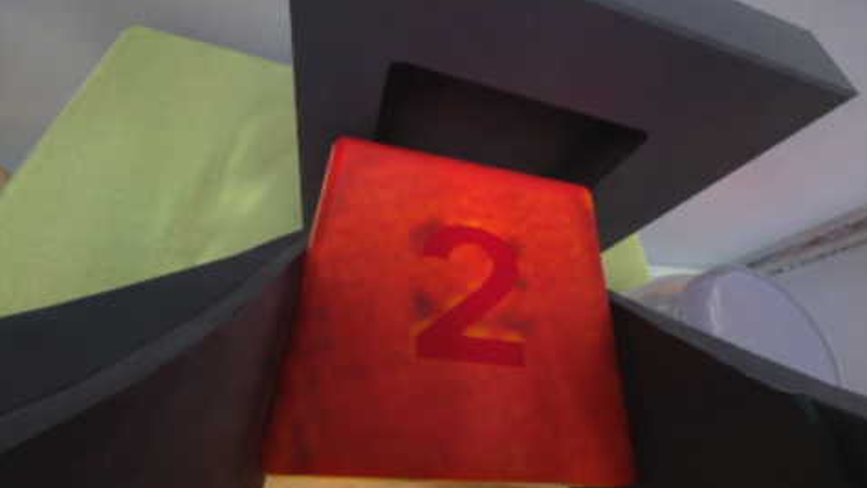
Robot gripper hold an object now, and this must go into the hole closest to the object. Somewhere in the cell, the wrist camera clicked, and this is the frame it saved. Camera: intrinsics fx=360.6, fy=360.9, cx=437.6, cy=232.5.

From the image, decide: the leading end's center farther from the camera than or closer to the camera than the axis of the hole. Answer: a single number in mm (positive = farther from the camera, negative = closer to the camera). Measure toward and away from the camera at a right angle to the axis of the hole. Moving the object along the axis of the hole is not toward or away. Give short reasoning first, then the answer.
Leading end at [439, 220], hole at [478, 183]
Gap along the axis ≈ 8.0 mm
Pushed straight in, it lands at [440, 198]
Its miss has a component of 14.9 px farther from the camera
Scale that way ≈ 1.96 px/mm
Offset = 14.9 / 1.96 = 7.6 mm
=> +7.6
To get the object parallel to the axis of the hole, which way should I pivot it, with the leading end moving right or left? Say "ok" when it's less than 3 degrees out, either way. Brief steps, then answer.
Leading end at [439, 220]
50 mm back along its center line: [428, 404]
If it were straight, that would be at [433, 404]
The difference has a component of 4.9 px left
At about 4.23 px/mm, that's 4.9 / 4.23 = 1.2 mm
Its tail end leans asin(1.2 / 50) = 1° that way, so its leading end points right
=> ok
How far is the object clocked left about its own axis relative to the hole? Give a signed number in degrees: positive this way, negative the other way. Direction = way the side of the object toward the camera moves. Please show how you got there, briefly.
Across its leading end, its midline runs from [337, 203] to [532, 236]
Matched to the hole, that would run from [337, 200] to [530, 238]
So it's rolled about 2° left
=> +2
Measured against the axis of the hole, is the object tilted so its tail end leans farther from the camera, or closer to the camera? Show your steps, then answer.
If it were straight, the object would be seen about 59° from end-on
It's seen about 61° from end-on
Its tail end leans 61 - 59 = 2° farther from the camera, so its leading end points closer to the camera
=> Farther
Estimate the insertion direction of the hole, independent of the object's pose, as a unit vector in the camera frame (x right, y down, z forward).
[0.03, -0.87, 0.49]
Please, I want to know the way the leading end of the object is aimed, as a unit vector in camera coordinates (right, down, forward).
[0.06, -0.89, 0.46]
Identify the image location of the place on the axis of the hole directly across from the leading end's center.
[479, 206]
